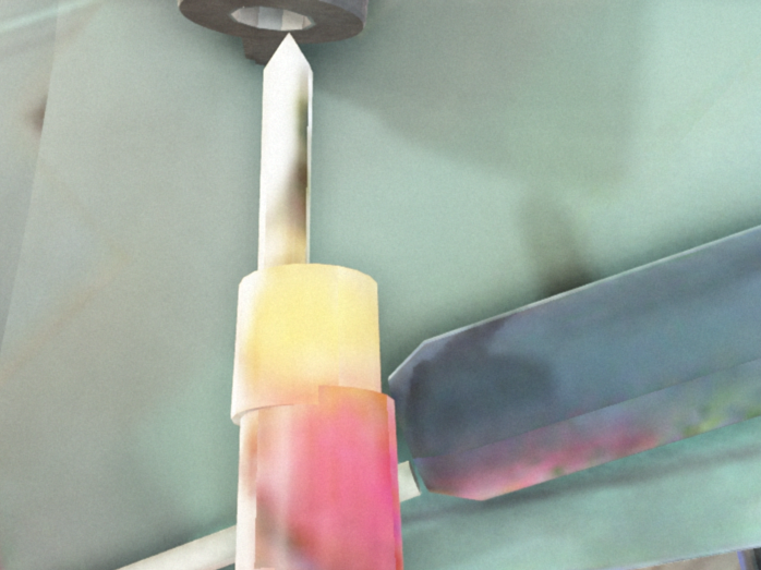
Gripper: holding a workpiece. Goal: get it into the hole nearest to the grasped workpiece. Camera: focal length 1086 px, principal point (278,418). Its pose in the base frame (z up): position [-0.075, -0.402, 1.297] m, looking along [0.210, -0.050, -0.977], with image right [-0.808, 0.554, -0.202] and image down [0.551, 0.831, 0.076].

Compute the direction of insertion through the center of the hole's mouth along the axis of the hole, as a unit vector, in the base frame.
[-0.64, -0.76, 0.00]
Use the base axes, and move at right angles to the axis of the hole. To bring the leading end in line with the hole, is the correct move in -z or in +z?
-z
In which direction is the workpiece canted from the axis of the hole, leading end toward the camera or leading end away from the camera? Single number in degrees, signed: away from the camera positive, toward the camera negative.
+18.3
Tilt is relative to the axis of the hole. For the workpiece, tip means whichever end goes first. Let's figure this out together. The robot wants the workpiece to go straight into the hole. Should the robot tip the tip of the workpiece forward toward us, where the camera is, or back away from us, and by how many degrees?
Forward toward us, 18.3 degrees.
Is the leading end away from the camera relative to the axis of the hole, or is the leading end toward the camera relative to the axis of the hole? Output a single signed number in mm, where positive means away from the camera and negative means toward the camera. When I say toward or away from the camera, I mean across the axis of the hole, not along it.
-2
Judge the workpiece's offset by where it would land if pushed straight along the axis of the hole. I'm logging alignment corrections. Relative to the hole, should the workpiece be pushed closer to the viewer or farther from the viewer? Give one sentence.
It should be pushed farther from the viewer.
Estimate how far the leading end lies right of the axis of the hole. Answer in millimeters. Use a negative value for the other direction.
+2
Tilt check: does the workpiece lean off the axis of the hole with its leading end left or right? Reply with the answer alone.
left
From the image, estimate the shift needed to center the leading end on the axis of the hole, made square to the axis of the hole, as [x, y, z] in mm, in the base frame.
[2.0, -1.7, -1.7]
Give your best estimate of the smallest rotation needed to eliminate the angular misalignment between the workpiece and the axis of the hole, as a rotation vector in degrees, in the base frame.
[-13, 11, -8]
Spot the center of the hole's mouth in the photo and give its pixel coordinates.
(271,19)
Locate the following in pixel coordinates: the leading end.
(289,32)
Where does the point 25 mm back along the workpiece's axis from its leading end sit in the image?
(285,234)
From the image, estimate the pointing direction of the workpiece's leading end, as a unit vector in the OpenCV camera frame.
[0.02, -0.98, 0.22]
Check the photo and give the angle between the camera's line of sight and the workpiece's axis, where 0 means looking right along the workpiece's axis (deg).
57.8
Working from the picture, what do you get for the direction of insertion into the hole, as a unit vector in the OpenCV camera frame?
[0.10, -0.99, -0.10]
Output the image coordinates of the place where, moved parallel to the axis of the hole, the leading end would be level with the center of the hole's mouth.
(290,15)
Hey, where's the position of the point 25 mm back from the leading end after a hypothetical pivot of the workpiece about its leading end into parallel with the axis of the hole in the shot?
(268,249)
